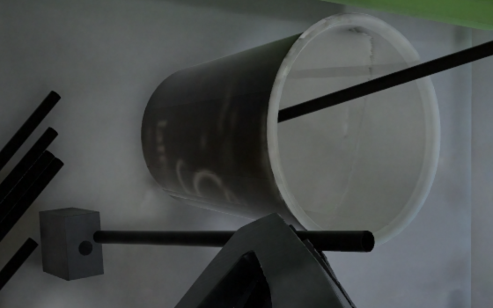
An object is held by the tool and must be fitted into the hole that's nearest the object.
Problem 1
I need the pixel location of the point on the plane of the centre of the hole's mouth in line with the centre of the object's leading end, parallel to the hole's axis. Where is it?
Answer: (98, 236)
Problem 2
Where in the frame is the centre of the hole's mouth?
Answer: (85, 248)
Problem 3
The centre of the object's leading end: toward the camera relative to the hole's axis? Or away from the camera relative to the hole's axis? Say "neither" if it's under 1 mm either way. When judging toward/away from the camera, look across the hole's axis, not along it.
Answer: away
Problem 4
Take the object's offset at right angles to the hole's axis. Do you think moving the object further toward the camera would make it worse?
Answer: No
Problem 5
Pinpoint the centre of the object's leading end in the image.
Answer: (98, 236)
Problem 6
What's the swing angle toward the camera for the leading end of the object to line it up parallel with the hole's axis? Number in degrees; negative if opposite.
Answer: -1
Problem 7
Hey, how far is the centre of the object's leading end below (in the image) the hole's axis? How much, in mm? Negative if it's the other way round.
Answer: -4.5
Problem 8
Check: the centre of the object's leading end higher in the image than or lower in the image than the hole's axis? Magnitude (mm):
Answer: 4.5 mm higher
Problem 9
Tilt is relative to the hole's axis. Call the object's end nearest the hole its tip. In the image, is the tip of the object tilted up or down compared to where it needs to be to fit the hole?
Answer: down
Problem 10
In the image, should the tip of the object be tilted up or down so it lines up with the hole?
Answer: up
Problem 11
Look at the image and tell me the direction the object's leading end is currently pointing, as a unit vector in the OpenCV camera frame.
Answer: [-0.59, 0.11, 0.80]
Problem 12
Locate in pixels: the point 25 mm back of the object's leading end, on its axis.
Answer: (137, 237)
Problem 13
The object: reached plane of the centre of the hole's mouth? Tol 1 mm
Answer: yes
